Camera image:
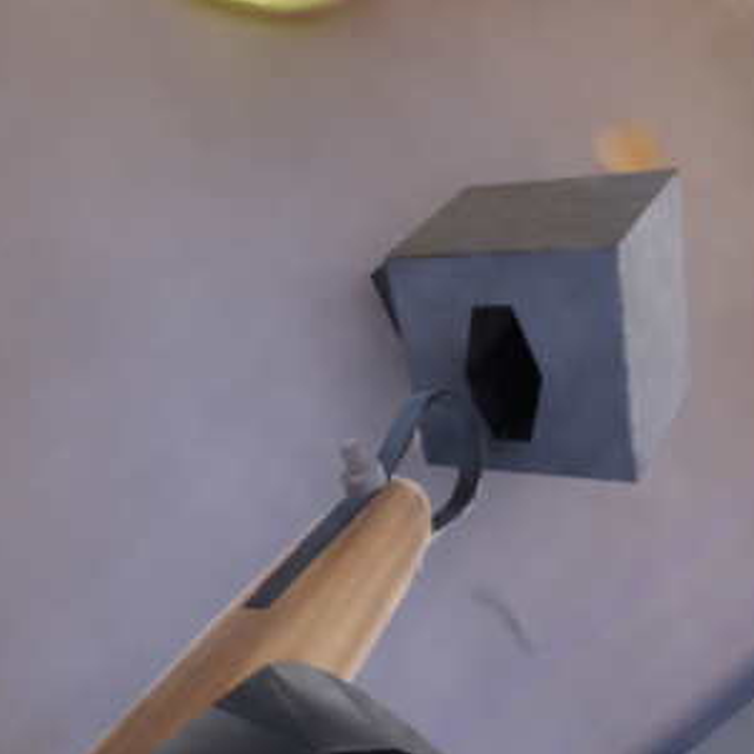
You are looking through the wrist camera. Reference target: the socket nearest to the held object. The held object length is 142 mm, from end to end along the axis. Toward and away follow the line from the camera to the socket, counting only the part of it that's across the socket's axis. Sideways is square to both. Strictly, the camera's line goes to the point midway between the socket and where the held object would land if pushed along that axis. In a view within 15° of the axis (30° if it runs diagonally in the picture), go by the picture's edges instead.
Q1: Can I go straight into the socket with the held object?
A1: Not yet. Move the held object 8.5 mm to the near side. Then guide it straight in.
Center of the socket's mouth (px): (502, 375)
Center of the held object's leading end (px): (467, 419)
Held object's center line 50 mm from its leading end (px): (311, 616)
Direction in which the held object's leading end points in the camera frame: [0.52, -0.53, 0.66]
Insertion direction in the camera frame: [0.53, -0.53, 0.66]
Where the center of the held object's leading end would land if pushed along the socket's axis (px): (475, 410)
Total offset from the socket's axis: 8.5 mm
